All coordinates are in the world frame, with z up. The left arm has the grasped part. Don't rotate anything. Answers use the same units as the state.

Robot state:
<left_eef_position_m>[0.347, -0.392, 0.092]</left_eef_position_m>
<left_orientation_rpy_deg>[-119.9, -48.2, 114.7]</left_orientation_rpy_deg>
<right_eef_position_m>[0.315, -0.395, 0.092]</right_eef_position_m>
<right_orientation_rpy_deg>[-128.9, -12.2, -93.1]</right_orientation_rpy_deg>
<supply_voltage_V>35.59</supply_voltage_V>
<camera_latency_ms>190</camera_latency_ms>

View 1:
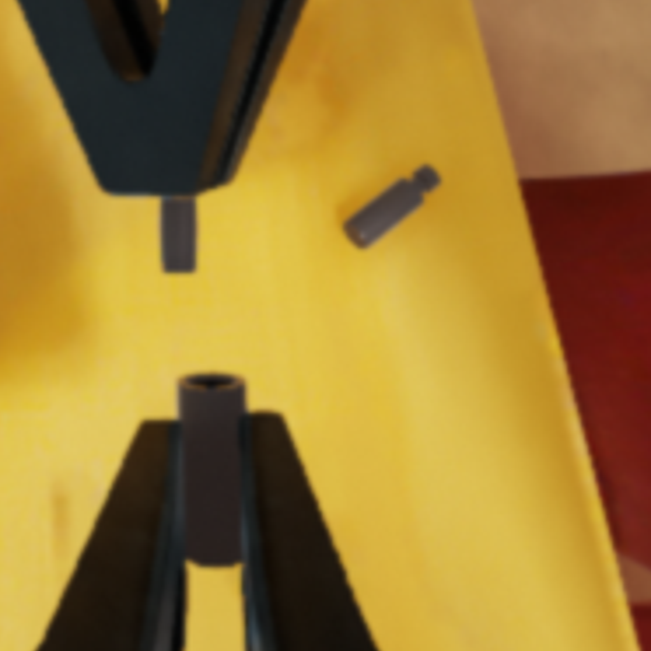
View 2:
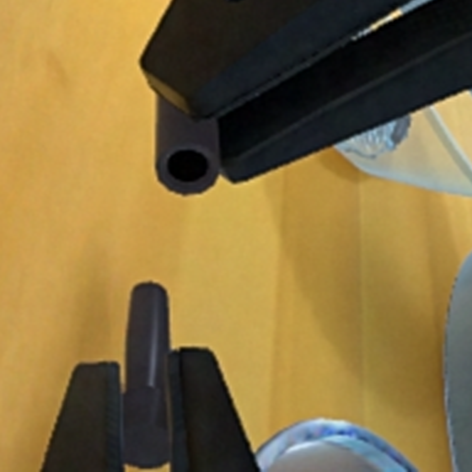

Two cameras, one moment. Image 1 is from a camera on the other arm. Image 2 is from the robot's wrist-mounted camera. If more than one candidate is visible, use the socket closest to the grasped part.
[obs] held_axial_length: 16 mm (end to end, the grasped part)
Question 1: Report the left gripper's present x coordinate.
0.347
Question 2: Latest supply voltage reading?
35.59 V
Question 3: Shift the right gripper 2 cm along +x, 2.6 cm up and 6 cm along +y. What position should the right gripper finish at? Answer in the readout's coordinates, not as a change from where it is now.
[0.335, -0.335, 0.118]
